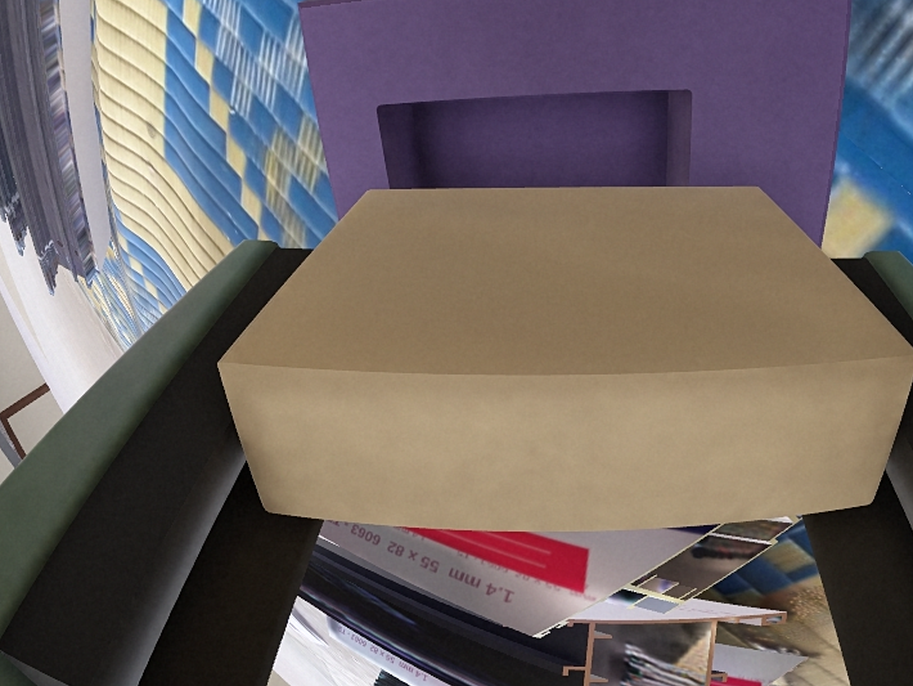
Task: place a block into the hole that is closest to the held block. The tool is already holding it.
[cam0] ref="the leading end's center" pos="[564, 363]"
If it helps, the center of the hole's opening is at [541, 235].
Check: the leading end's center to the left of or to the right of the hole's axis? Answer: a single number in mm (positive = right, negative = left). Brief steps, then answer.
Leading end at [564, 363], hole at [541, 235]
Gap along the axis ≈ 33.1 mm
Pushed straight in, it lands at [562, 236]
Its miss has a component of 21.1 px right
Scale that way ≈ 5.73 px/mm
Offset = 21.1 / 5.73 = 3.7 mm
Final answer: 3.7
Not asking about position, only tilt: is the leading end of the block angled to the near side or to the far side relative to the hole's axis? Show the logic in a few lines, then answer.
If it were straight, the block would be seen about 42° from end-on
It's seen about 33° from end-on
Its back end leans 42 - 33 = 9° to the near side, so its leading end points to the far side
Final answer: far side
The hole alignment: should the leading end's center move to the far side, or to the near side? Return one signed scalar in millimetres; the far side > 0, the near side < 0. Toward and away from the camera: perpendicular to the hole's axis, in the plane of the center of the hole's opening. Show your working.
Leading end at [564, 363], hole at [541, 235]
Gap along the axis ≈ 33.1 mm
Pushed straight in, it lands at [562, 236]
Its miss has a component of 0.6 px to the far side
Scale that way ≈ 4.95 px/mm
Offset = 0.6 / 4.95 = 0.1 mm
Final answer: -0.1
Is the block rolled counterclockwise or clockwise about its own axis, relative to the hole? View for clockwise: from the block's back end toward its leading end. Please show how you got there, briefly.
Across its leading end, its midline runs from [385, 360] to [742, 357]
Matched to the hole, that would run from [386, 366] to [742, 351]
So it's rolled about 2° clockwise
Final answer: clockwise
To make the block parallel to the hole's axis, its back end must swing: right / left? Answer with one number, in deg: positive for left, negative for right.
0
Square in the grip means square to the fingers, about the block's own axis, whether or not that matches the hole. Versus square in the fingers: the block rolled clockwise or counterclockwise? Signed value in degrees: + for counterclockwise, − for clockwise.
1
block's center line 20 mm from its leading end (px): [566, 463]
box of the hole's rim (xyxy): [375, 89, 692, 350]
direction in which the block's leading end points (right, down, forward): [0.00, -0.32, 0.95]
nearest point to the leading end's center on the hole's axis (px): [536, 362]
